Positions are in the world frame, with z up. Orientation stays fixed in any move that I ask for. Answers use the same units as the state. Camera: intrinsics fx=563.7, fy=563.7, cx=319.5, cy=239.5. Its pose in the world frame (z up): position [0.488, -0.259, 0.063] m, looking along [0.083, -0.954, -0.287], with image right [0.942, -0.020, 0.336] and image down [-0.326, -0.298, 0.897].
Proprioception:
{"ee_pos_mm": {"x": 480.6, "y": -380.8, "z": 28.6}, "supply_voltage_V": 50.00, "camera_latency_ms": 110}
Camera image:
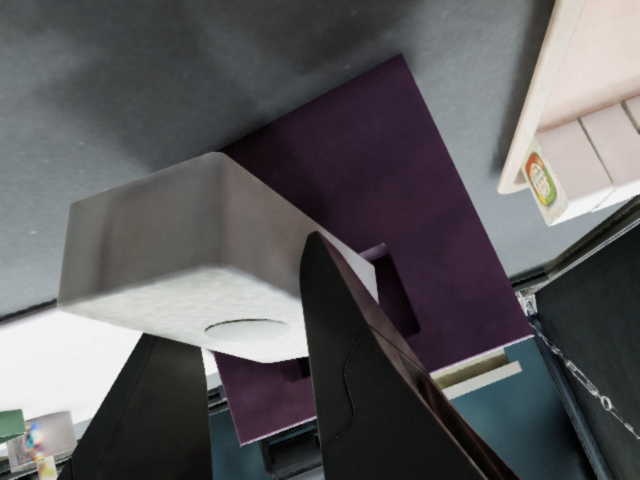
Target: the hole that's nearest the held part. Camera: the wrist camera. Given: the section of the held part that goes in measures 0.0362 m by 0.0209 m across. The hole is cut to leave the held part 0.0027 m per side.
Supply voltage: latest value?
50.00 V
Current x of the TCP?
480.6
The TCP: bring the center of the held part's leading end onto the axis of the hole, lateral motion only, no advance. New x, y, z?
{"x": 483.3, "y": -379.8, "z": 28.9}
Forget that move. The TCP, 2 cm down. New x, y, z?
{"x": 480.6, "y": -380.8, "z": 8.6}
